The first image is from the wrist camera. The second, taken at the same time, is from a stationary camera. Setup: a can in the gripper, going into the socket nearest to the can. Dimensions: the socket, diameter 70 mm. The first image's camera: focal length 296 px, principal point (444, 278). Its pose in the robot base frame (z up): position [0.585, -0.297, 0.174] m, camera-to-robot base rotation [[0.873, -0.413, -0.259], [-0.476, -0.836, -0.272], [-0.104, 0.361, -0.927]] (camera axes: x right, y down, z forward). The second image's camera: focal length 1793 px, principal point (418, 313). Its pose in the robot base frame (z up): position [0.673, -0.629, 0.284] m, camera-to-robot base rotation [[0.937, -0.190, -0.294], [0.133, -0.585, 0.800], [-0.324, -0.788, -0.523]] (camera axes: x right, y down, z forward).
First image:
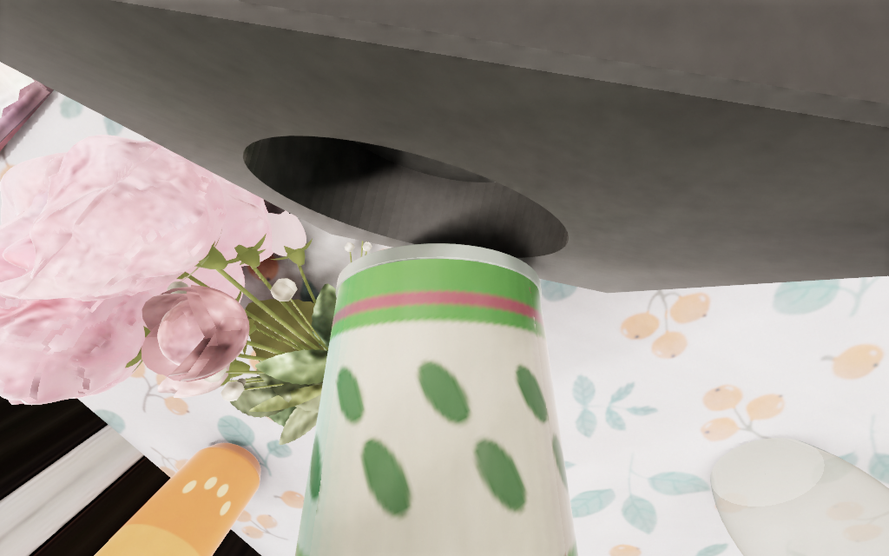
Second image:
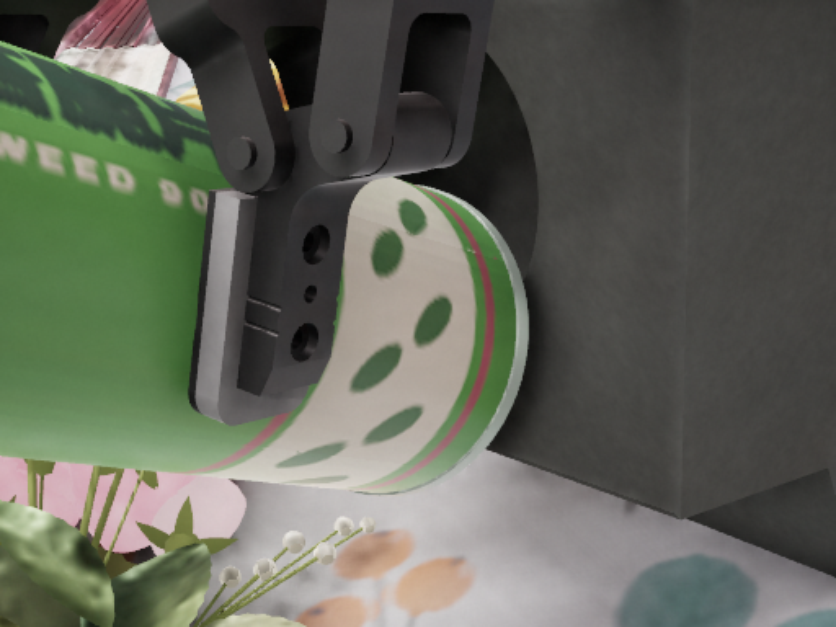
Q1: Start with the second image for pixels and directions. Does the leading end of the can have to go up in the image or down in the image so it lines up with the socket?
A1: up
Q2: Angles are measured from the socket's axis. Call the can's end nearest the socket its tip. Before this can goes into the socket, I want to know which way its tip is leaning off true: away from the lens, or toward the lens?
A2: Away from the lens
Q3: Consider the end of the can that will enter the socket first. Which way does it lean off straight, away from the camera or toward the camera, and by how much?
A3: Away from the camera, 19°
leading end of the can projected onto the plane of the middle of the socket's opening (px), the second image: (451, 327)
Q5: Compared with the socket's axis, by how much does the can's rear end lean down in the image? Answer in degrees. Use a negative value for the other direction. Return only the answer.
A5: -16
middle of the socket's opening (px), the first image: (413, 220)
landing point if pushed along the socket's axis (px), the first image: (449, 249)
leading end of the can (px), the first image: (439, 294)
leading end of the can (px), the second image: (395, 340)
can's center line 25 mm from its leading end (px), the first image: (438, 369)
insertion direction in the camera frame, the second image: [0.77, -0.17, 0.61]
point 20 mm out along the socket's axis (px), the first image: (395, 301)
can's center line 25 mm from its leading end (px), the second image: (323, 324)
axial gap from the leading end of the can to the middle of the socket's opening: 15.6 mm
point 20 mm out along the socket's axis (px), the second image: (354, 192)
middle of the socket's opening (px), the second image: (427, 180)
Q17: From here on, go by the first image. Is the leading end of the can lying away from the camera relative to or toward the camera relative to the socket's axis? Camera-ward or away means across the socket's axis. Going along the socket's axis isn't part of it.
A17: away
